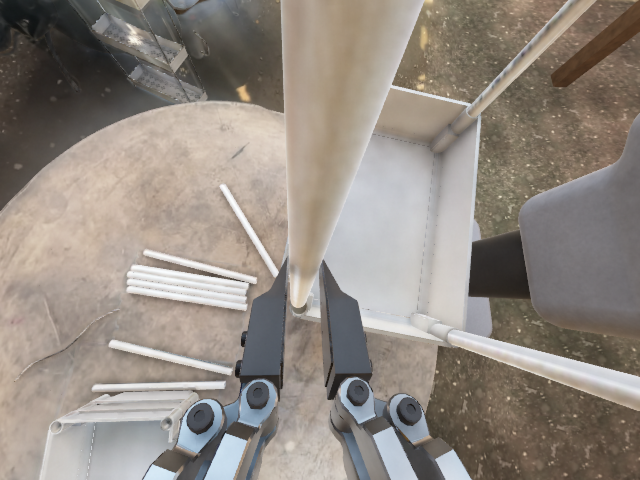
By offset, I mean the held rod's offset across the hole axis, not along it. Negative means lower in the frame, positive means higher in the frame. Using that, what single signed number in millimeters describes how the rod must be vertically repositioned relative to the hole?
-7.5 mm
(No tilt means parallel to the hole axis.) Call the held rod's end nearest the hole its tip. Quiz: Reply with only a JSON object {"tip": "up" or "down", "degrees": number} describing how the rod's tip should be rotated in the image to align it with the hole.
{"tip": "up", "degrees": 10}
